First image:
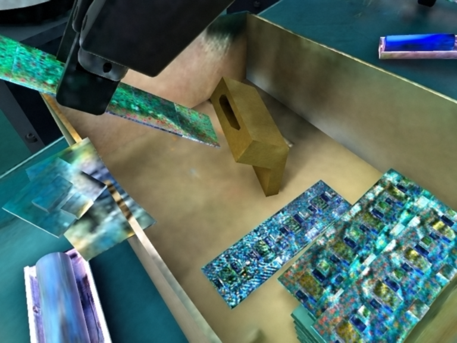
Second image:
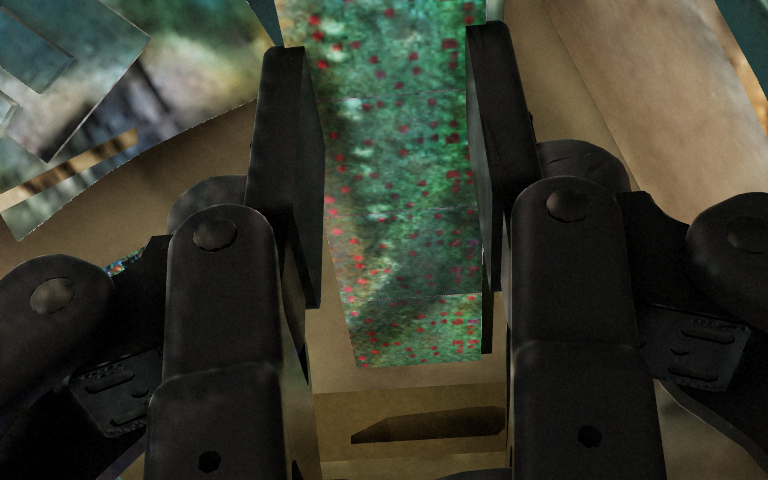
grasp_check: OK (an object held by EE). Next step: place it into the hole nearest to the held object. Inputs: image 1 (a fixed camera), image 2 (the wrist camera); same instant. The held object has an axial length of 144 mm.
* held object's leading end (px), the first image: (212, 131)
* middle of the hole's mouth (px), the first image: (228, 113)
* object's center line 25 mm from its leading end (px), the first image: (180, 120)
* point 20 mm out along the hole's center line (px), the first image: (202, 105)
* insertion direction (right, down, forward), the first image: [0.82, 0.13, 0.56]
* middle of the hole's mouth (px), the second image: (430, 424)
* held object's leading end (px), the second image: (424, 357)
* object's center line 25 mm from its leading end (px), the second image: (418, 299)
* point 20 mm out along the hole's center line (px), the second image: (425, 373)
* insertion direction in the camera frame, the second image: [0.09, 0.72, 0.69]
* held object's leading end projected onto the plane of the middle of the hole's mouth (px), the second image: (424, 365)
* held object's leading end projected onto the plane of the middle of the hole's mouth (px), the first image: (216, 132)
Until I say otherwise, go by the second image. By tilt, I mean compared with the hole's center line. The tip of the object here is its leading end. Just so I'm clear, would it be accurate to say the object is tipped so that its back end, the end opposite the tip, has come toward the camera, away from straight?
Yes
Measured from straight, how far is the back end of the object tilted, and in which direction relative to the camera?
6°, toward the camera
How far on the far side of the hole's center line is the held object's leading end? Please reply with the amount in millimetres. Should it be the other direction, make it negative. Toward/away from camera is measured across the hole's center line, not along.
17.3
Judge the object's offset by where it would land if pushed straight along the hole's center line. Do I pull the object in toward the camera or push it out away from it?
Pull it in toward the camera, 17.3 mm.
